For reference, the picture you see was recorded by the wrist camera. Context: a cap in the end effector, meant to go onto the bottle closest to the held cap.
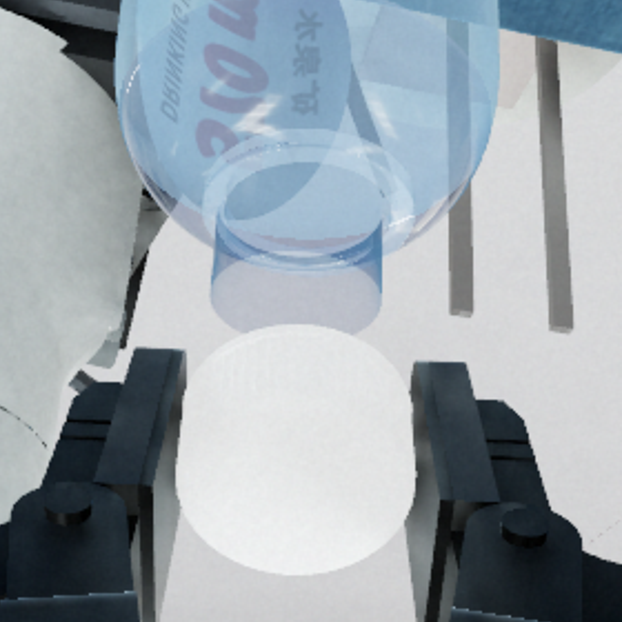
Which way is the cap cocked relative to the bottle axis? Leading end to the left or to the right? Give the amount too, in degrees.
Left, 1 deg
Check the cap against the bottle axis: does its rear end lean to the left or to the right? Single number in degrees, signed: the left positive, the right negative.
-1
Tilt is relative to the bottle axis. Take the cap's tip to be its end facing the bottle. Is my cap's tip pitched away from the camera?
Yes.
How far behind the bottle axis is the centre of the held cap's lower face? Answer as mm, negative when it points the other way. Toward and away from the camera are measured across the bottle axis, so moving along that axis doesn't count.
0.5
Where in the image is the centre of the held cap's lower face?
(296, 422)
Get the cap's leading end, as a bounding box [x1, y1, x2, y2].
[180, 323, 412, 510]
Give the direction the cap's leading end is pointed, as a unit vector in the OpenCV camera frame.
[0.03, -0.63, 0.78]
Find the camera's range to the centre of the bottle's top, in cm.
18.9 cm
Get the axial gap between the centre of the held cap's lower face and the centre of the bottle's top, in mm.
34.0 mm
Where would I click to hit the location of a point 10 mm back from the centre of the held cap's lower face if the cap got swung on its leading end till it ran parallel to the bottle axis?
(293, 488)
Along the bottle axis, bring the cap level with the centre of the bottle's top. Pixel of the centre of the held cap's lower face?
(306, 219)
